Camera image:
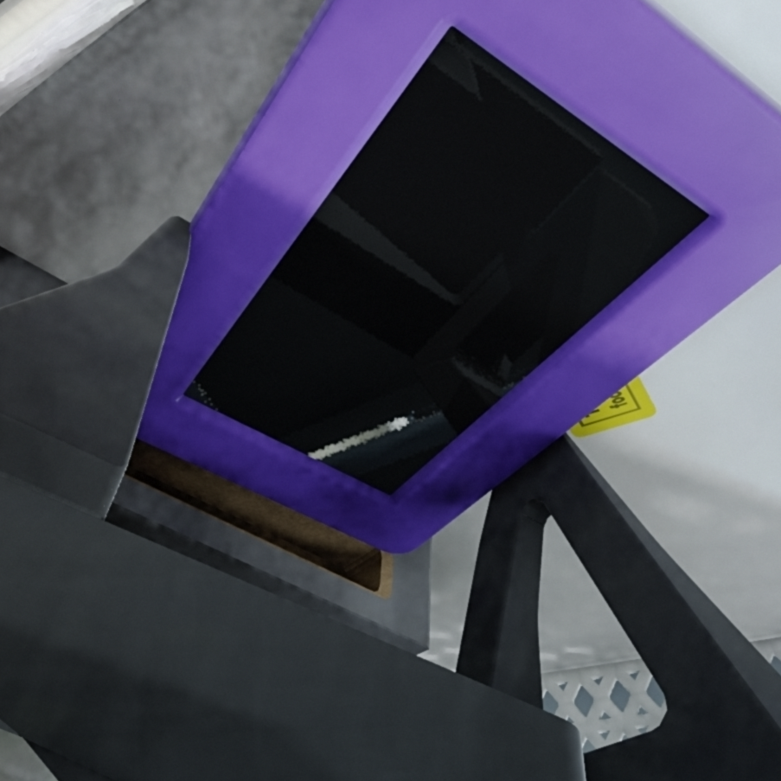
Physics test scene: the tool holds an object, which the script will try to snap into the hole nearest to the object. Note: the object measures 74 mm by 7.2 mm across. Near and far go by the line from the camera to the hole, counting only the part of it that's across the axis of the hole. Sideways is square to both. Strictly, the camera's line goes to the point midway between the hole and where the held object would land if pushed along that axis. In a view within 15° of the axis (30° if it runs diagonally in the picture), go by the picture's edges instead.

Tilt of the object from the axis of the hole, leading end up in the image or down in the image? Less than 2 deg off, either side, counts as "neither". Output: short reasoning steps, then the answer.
Leading end at [254, 480]
50 mm back along its center line: [402, 320]
If it were straight, that would be at [415, 344]
The difference has a component of 26.9 px up in the image
At about 6.13 px/mm, that's 26.9 / 6.13 = 4.4 mm
Its tail end leans asin(4.4 / 50) = 5° that way, so its leading end points down in the image
=> down
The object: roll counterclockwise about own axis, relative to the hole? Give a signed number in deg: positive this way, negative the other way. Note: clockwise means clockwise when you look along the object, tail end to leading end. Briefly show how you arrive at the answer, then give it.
Across its leading end, its midline runs from [92, 405] to [395, 546]
Matched to the hole, that would run from [92, 407] to [395, 545]
So it's rolled about 1° clockwise
=> -1
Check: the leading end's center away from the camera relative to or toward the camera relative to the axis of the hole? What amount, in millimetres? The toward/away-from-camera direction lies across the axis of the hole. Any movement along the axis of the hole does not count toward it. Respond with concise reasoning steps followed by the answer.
Leading end at [254, 480], hole at [233, 499]
Gap along the axis ≈ 8.1 mm
Pushed straight in, it lands at [234, 498]
Its miss has a component of 1.9 px away from the camera
Scale that way ≈ 3.65 px/mm
Offset = 1.9 / 3.65 = 0.5 mm
=> 0.5 mm away
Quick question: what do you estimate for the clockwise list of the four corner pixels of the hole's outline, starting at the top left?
[67, 391], [382, 549], [379, 594], [47, 437]
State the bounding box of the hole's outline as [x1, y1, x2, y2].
[47, 391, 382, 594]
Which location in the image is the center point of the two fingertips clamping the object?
[362, 353]
